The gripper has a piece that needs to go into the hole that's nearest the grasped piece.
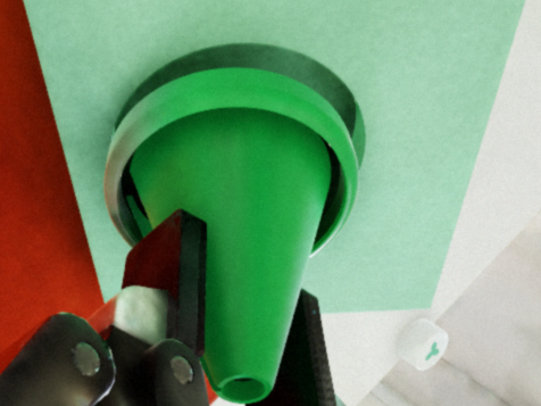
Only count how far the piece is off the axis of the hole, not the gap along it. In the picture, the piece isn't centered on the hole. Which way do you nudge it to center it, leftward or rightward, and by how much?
Rightward, 3 mm
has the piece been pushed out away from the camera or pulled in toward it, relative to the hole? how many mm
pushed out away from the camera, 3 mm
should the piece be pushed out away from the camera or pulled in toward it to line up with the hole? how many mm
pulled in toward the camera, 3 mm
